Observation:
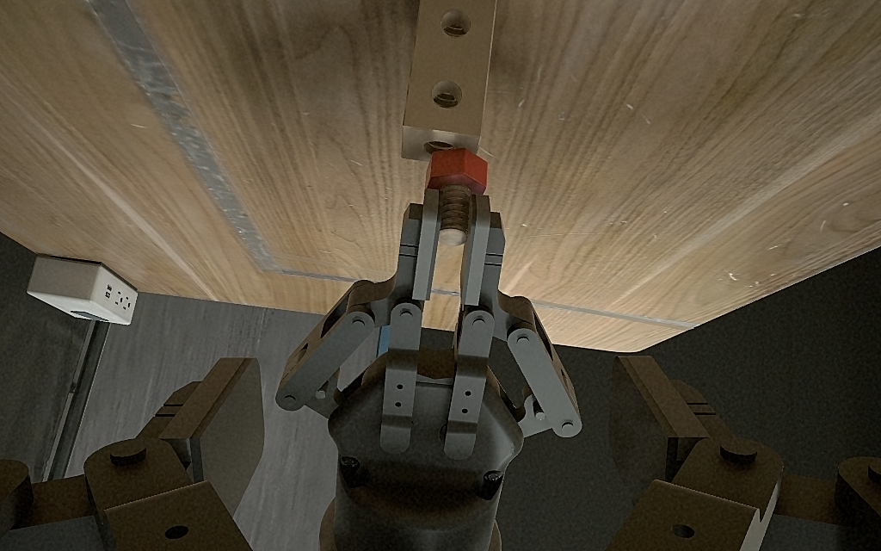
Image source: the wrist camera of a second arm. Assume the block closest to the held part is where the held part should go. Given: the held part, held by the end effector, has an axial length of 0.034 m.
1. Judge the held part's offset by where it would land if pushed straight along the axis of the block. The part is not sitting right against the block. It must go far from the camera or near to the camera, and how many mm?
Near to the camera, by 4.9 mm.

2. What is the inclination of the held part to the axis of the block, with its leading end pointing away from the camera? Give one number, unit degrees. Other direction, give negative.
14

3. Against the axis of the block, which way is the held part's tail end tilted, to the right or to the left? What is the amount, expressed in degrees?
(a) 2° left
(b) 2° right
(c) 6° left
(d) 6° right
b

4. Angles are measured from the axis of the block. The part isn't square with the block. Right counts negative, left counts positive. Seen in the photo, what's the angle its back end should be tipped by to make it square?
2°

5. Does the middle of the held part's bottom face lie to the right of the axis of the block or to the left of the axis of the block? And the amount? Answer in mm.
right, 7.6 mm

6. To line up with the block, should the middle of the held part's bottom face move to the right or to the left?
left

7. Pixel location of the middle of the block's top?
[439, 148]

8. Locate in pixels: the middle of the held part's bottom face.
[456, 166]

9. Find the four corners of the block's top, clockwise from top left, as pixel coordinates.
[401, 126], [482, 137], [473, 168], [400, 159]

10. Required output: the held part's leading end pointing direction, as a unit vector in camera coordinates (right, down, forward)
[0.07, -0.88, 0.47]

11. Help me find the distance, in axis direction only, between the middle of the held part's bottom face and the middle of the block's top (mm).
4.2 mm

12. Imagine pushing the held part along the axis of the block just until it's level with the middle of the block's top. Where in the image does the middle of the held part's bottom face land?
[457, 156]
